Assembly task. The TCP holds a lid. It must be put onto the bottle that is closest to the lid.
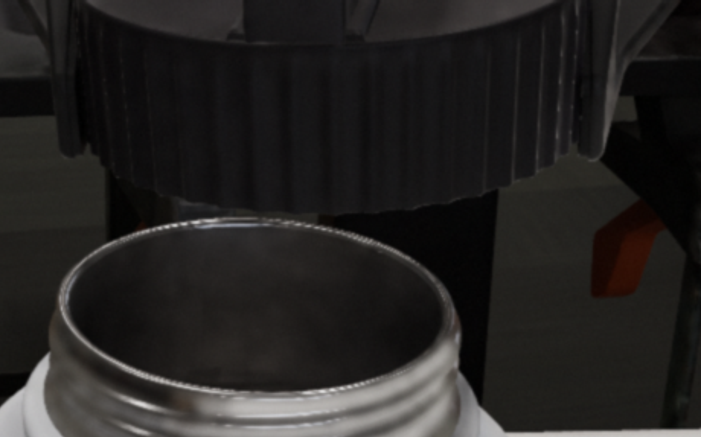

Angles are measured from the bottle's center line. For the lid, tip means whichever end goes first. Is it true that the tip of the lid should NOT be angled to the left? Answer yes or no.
no
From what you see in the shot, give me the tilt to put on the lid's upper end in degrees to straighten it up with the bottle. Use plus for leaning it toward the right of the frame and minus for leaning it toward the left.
5°
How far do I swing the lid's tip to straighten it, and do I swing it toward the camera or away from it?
3°, away from the camera
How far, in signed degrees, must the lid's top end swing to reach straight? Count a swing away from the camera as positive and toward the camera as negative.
-3°
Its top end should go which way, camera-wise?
Toward the camera.
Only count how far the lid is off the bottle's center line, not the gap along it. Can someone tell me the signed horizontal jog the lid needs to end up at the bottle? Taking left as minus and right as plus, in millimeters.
-9.7 mm
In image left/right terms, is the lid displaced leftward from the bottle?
No
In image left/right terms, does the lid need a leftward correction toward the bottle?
Yes
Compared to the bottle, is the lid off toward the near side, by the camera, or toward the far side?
Toward the far side, 0.8 mm.
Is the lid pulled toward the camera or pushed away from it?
pushed
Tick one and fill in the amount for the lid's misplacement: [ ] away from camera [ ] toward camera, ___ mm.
Away from camera, 0.8 mm
